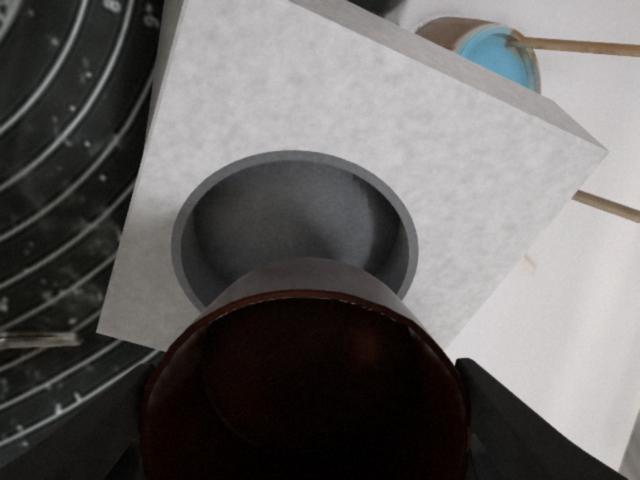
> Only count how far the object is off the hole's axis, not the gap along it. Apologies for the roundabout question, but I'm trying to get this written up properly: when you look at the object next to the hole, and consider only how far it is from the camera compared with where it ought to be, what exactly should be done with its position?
Move it closer to the camera
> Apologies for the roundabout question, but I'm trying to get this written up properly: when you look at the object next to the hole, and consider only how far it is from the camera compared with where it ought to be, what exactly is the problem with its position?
It's too far from the camera
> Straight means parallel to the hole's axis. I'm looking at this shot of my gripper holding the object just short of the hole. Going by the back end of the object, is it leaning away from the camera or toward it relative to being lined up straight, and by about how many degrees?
Toward the camera, 19°
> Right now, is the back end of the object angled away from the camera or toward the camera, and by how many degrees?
Toward the camera, 19 degrees
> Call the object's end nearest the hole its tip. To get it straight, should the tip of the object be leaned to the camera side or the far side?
Lean it 19° to the camera side.
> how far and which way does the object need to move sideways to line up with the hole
4 mm left
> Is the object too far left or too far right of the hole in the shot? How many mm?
Right, 4 mm
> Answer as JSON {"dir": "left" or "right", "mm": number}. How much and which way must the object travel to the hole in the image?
{"dir": "left", "mm": 4}
